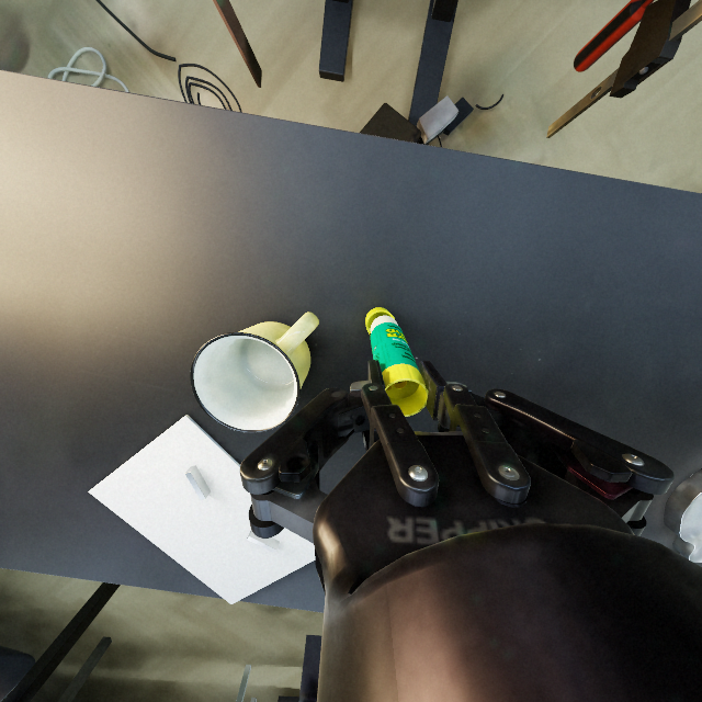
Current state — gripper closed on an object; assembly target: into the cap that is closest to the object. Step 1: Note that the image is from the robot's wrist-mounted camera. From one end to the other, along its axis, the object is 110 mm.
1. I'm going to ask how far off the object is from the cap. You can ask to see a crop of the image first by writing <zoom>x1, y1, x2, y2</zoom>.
<zoom>310, 270, 420, 380</zoom>
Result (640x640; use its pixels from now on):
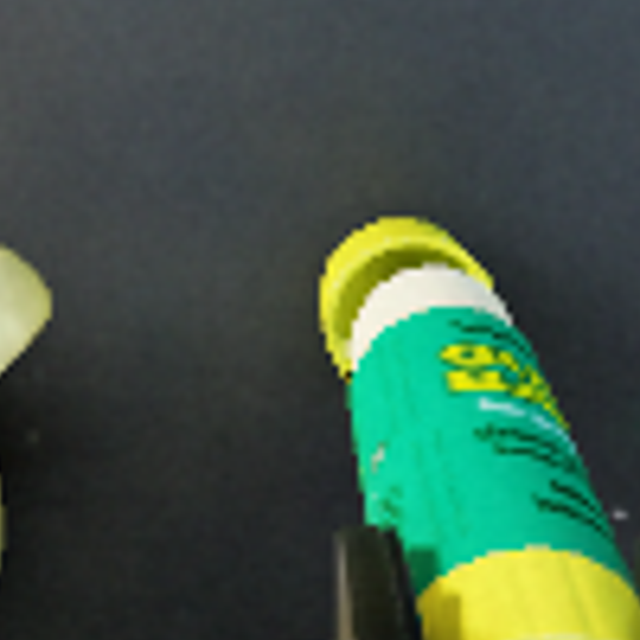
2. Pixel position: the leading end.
[427, 333]
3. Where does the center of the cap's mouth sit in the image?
[411, 322]
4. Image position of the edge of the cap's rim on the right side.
[490, 323]
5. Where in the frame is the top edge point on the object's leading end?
[432, 265]
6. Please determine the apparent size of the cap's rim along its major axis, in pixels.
157 px
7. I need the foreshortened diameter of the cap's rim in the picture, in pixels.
150 px
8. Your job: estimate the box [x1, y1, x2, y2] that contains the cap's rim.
[333, 244, 490, 398]
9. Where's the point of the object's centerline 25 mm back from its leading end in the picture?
[446, 397]
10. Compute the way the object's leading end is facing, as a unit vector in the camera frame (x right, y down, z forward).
[0.00, -0.48, 0.88]
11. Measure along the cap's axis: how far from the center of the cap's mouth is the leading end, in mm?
Unclear from nearly end-on: probably 0 to 15 mm. A side view would settle it.
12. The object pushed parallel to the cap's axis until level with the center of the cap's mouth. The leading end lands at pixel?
[421, 322]
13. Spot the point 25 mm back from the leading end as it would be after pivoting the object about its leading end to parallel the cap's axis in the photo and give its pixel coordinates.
[444, 364]
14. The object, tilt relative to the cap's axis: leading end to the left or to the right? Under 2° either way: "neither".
neither
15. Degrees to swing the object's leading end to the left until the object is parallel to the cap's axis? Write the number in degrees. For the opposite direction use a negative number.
-1
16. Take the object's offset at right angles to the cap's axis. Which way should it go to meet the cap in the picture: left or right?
Left
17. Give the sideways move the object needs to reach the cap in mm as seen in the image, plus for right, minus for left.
-1.8 mm
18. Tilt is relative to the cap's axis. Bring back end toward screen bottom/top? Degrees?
Toward screen top, 12°
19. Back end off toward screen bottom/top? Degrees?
Toward screen bottom, 12°
